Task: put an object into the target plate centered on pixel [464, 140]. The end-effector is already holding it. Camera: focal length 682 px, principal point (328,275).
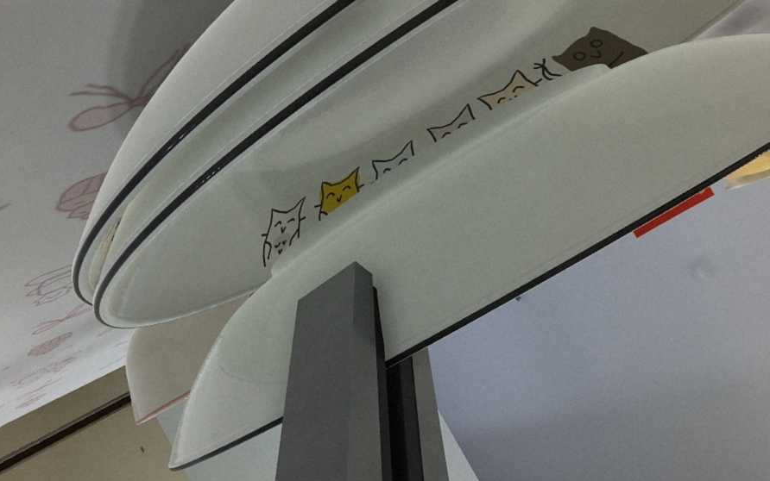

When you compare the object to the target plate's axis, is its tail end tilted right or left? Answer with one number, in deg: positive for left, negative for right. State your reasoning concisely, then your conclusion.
Leading end at (433,181)
30 mm back along its center line: (487,270)
If it were straight, that would be at (485,270)
The difference has a component of 2.0 px right
At about 3.55 px/mm, that's 2.0 / 3.55 = 0.6 mm
Its tail end leans asin(0.6 / 30) = 1° that way, so its leading end points left
Answer: -1
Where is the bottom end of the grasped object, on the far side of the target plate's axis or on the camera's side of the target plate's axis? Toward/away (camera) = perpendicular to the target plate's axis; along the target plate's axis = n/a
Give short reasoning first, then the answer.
Leading end at (433,181), target plate at (464,140)
Gap along the axis ≈ 3.0 mm
Pushed straight in, it lands at (428,172)
Its miss has a component of 8.8 px away from the camera
Scale that way ≈ 0.5 px/mm
Offset = 8.8 / 0.5 = 17.6 mm
Answer: Far side
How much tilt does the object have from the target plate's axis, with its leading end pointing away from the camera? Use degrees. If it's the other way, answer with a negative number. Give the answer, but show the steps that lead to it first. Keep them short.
If it were straight, the object would be seen about 83° from end-on
It's seen about 83° from end-on
Its tail end leans 83 - 83 = 0°
Answer: 0
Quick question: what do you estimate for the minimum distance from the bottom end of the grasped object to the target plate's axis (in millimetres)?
21.5 mm
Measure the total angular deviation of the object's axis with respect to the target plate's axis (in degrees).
1°
